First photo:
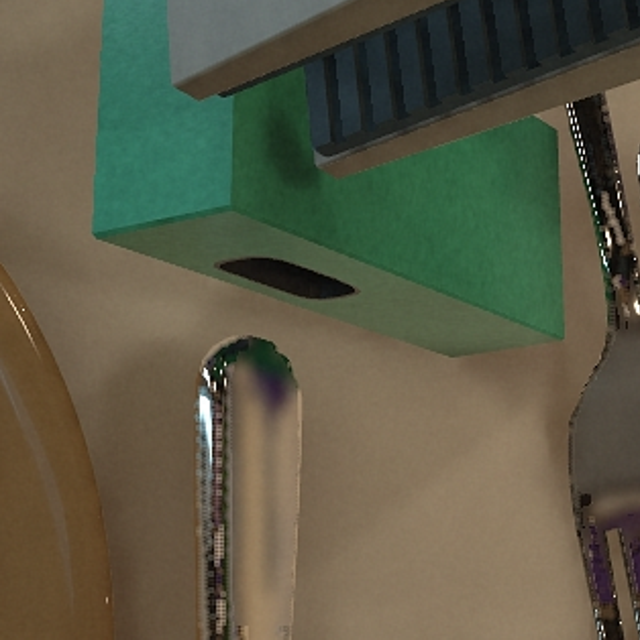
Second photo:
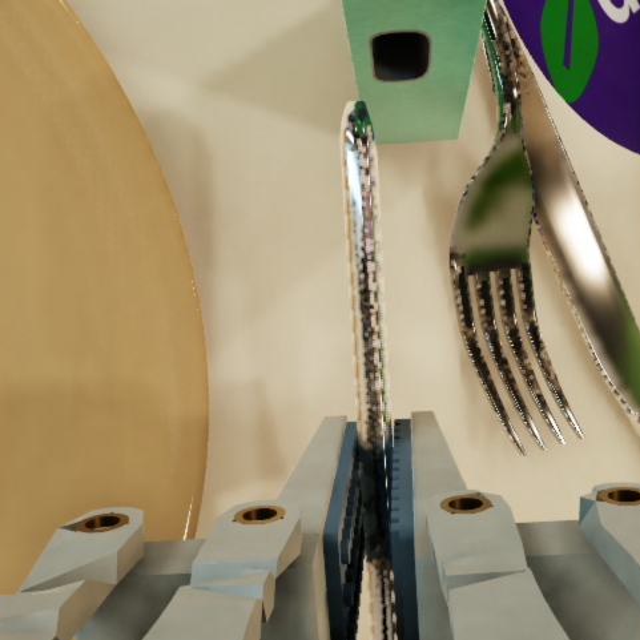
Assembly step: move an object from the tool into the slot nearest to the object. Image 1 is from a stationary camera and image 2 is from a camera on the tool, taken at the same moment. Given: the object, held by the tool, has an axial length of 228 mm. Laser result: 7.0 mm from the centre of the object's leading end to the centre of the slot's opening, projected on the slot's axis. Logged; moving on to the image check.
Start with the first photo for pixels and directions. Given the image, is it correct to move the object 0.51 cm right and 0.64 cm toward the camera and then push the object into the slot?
Yes. It's already straight, so go ahead.
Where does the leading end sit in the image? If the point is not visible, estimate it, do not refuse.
(252, 339)
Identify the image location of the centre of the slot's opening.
(291, 278)
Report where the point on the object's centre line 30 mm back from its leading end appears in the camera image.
(246, 560)
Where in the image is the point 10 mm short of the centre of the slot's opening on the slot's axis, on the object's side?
(290, 350)
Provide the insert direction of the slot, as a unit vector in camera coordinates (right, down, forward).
[-0.05, -0.96, 0.29]
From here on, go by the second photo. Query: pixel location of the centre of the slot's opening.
(401, 58)
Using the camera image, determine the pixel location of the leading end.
(357, 106)
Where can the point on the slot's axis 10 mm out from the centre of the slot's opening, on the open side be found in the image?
(405, 117)
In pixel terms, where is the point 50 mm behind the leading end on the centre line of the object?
(372, 401)
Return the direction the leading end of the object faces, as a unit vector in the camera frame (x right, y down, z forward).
[-0.05, -1.00, -0.01]
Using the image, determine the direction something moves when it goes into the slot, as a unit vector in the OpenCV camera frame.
[-0.07, -1.00, 0.00]
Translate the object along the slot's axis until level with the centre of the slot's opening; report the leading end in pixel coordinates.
(354, 65)
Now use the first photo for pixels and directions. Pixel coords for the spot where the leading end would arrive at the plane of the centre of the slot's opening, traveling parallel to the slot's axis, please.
(253, 290)
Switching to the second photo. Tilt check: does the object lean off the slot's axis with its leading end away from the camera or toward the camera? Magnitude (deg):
toward, 1 deg
